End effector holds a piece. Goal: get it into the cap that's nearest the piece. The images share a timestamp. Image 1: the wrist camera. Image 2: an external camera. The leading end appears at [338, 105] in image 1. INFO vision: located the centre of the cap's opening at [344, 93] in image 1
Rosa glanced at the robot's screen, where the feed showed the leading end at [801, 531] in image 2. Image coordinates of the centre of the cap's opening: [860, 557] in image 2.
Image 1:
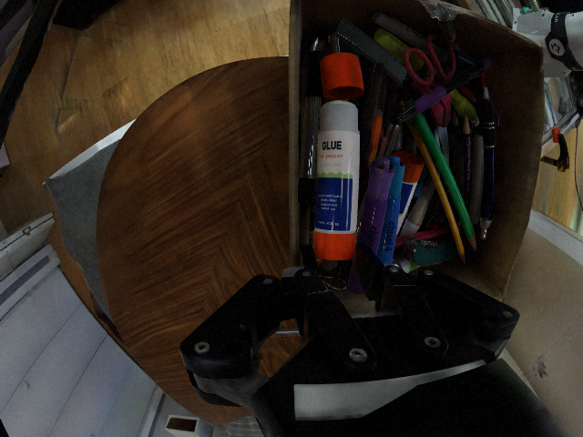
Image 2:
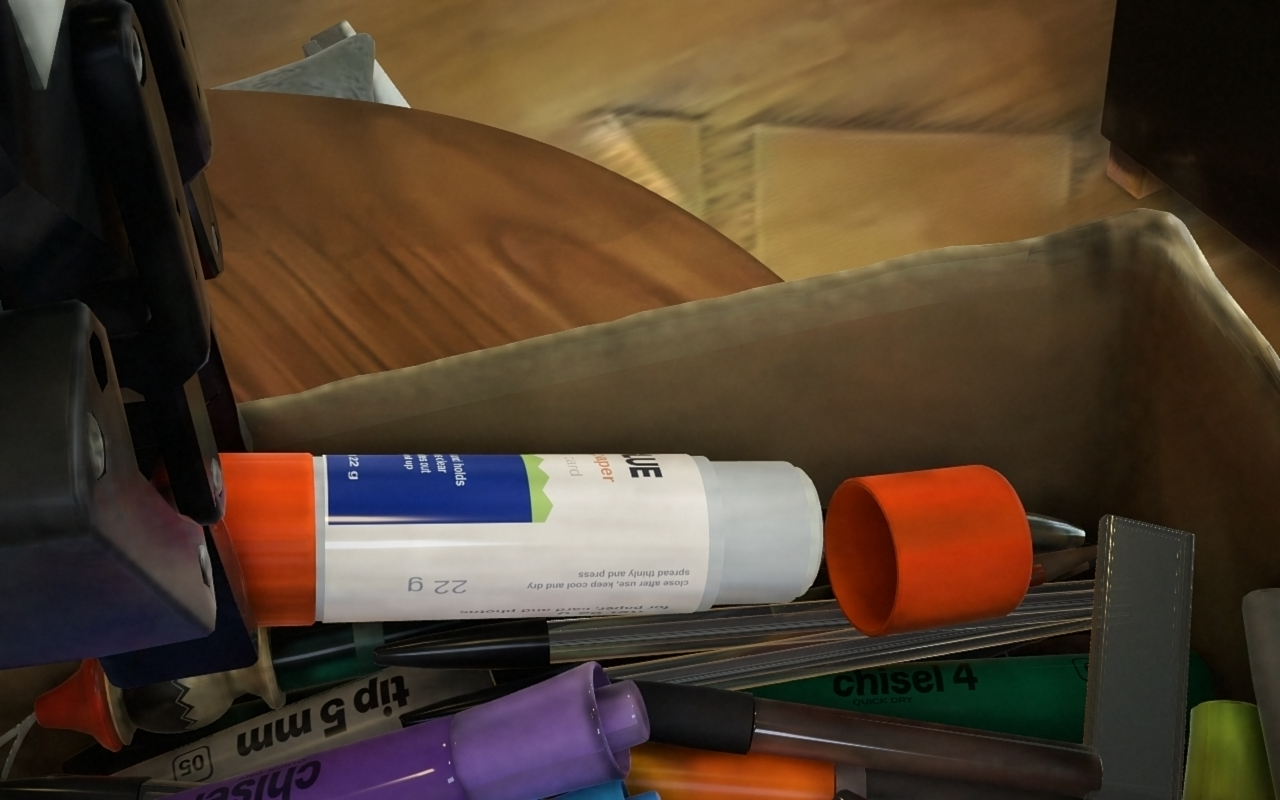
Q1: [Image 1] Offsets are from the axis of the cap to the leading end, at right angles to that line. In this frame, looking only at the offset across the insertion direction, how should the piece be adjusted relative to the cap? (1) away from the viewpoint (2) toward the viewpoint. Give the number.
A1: 1

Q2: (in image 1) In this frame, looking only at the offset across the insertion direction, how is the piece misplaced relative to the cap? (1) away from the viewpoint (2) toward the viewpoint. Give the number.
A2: 2

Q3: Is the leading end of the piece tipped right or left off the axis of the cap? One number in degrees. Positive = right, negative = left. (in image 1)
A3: 7

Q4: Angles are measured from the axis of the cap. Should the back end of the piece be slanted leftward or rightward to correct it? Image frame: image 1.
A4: It should be slanted rightward.

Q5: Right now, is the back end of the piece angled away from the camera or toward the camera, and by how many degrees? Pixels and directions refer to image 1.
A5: Toward the camera, 3 degrees
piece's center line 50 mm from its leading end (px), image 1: [338, 182]
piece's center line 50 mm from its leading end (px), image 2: [507, 531]
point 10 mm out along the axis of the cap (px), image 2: [806, 564]
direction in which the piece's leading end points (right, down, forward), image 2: [0.96, 0.02, 0.26]
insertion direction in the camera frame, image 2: [0.94, -0.07, 0.33]
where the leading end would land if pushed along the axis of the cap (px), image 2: [852, 526]
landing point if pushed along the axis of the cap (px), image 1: [336, 92]

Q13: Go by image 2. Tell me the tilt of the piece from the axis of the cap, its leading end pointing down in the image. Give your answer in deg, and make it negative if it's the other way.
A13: 6

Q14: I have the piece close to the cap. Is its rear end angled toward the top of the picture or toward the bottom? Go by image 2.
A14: Top

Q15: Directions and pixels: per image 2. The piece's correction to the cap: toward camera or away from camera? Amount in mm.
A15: Toward camera, 1.4 mm.

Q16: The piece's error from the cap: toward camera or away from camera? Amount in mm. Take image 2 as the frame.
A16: Away from camera, 1.4 mm.

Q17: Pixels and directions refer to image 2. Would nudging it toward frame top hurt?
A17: Yes
